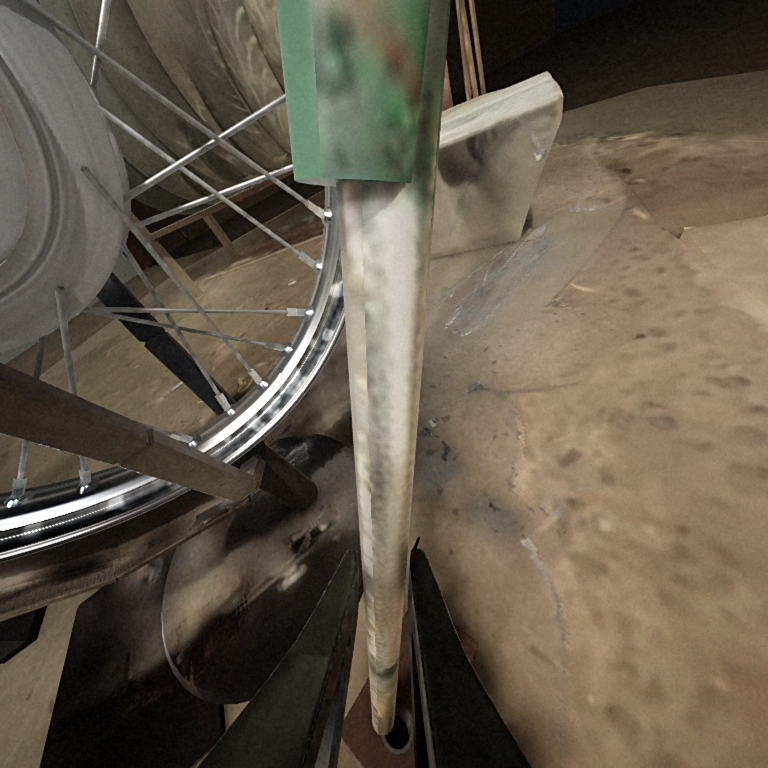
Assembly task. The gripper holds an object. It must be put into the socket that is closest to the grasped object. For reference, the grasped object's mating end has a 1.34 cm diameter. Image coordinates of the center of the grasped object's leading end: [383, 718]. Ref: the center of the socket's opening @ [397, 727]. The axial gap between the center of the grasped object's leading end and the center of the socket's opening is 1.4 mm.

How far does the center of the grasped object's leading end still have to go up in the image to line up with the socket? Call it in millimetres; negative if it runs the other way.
-3.2
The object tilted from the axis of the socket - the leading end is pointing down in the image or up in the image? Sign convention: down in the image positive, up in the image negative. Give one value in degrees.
1
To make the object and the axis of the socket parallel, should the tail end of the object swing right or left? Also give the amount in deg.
0 degrees
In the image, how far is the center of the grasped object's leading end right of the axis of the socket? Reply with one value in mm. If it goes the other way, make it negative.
-8.3
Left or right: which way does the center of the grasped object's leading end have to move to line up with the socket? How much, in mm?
8.3 mm right
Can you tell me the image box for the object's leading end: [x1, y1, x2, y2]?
[372, 702, 394, 735]
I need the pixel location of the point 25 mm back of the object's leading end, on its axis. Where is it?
[383, 706]
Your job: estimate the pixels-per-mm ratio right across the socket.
1.7
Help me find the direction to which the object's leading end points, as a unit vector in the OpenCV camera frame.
[-0.01, 0.86, 0.51]
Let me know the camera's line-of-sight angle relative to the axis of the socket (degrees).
9
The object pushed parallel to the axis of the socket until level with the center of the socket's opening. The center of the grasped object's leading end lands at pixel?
[383, 719]
